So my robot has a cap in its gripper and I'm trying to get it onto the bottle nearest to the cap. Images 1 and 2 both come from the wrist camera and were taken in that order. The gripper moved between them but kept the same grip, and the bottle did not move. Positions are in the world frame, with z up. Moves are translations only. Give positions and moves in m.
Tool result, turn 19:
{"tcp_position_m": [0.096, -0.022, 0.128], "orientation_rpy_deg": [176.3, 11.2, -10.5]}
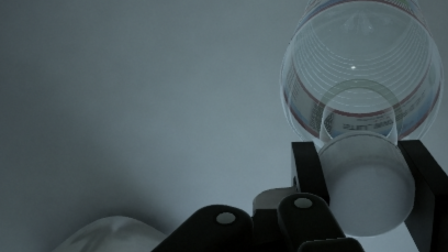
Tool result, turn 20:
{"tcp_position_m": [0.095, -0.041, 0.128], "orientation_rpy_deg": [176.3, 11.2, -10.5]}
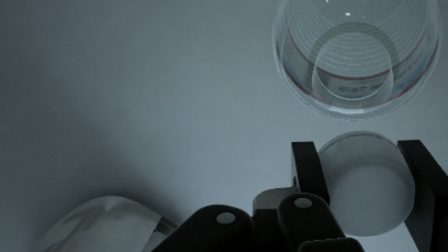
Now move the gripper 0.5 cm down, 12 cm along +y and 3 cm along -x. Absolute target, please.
[0.065, 0.079, 0.123]

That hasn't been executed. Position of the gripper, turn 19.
[0.096, -0.022, 0.128]
